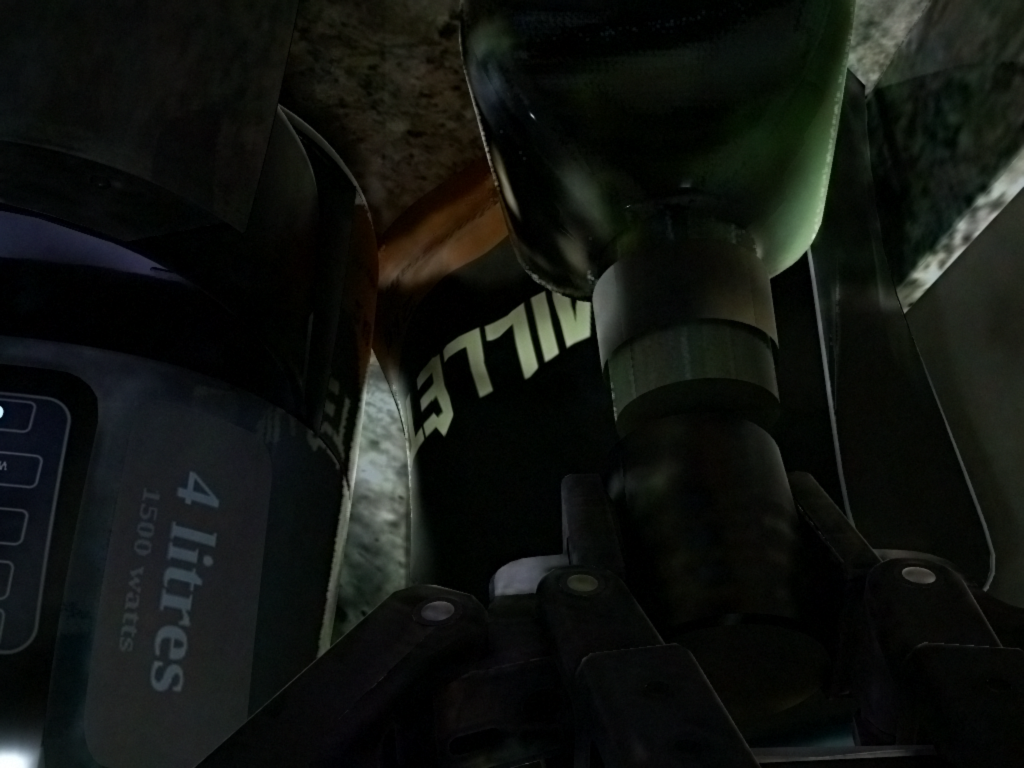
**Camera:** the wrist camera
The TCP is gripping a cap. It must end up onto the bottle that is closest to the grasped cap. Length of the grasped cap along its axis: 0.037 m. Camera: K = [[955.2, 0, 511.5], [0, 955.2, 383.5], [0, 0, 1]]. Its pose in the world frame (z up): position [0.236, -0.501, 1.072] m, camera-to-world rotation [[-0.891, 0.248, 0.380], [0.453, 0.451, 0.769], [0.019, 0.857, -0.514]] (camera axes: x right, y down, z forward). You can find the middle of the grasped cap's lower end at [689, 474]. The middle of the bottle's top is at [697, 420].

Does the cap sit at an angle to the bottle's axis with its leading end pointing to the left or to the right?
Left
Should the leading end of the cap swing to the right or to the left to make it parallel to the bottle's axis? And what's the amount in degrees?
3° right
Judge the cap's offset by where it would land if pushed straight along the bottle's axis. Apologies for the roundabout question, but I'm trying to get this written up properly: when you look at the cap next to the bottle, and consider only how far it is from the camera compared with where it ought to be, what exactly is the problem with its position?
It's too far from the camera
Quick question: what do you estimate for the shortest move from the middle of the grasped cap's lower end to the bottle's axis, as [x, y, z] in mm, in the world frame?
[-3.8, -4.7, 0.0]
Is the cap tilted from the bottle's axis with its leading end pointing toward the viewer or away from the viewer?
Away
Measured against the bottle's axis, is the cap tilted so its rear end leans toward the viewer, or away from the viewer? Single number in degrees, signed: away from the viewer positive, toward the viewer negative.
-14
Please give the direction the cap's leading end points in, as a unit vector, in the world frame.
[0.11, 0.22, -0.97]
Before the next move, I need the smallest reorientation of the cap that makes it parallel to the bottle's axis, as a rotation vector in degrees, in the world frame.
[-13, 6, 0]
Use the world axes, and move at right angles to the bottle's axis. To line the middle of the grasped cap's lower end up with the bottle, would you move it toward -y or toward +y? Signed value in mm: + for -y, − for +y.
4.7
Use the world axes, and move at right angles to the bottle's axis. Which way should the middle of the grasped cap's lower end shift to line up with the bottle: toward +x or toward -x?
-x
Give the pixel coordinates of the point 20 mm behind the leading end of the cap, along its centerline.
[708, 574]
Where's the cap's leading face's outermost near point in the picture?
[679, 414]
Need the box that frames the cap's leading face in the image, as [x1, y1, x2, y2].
[599, 412, 781, 528]
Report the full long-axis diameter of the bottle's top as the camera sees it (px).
165
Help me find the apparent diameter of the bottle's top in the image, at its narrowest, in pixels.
76
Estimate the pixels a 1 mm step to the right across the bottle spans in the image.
6.0
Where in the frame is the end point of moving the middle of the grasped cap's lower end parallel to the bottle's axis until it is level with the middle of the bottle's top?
[684, 436]
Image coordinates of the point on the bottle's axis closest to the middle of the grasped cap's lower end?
[702, 458]
